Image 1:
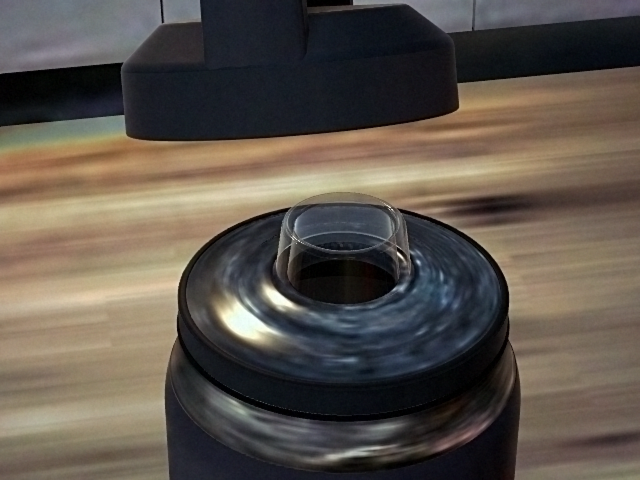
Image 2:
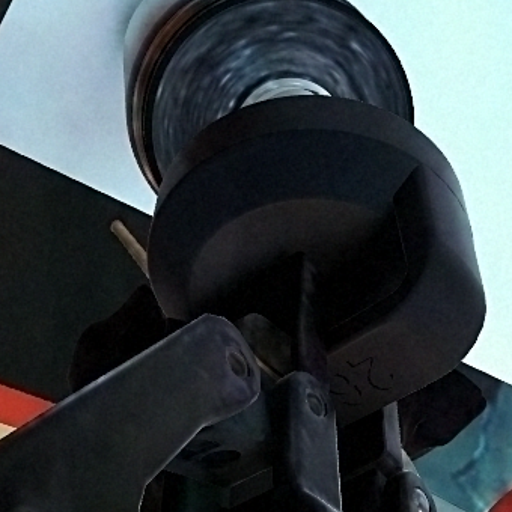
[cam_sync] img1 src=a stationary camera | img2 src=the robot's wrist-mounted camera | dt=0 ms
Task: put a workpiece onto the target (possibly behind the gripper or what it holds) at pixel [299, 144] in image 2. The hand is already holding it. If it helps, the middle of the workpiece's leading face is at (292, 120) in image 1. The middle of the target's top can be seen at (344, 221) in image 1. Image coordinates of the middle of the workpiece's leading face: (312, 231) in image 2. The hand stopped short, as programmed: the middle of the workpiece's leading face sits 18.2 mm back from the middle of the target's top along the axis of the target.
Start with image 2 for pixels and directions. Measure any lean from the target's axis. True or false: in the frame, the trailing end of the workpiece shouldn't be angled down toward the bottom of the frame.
True
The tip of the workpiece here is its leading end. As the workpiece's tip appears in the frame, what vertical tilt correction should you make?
Tip tilted down
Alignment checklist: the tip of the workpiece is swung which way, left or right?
right
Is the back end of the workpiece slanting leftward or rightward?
It slants leftward.
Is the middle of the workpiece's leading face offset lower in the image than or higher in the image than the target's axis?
lower
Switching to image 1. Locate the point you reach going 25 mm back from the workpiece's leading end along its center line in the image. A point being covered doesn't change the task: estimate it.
(283, 9)
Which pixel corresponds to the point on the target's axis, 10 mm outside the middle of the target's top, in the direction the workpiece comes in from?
(344, 183)
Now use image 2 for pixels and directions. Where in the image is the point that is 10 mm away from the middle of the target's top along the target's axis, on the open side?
(307, 151)
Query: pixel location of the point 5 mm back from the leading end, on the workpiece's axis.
(312, 244)
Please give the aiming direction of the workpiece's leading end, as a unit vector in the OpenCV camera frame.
[-0.05, -0.62, 0.78]
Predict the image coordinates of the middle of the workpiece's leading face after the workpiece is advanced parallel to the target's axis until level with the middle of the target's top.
(297, 211)
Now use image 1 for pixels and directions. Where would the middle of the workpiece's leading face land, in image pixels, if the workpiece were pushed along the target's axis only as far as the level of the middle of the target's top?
(293, 189)
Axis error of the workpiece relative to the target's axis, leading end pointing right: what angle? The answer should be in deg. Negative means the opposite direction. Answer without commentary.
4.6
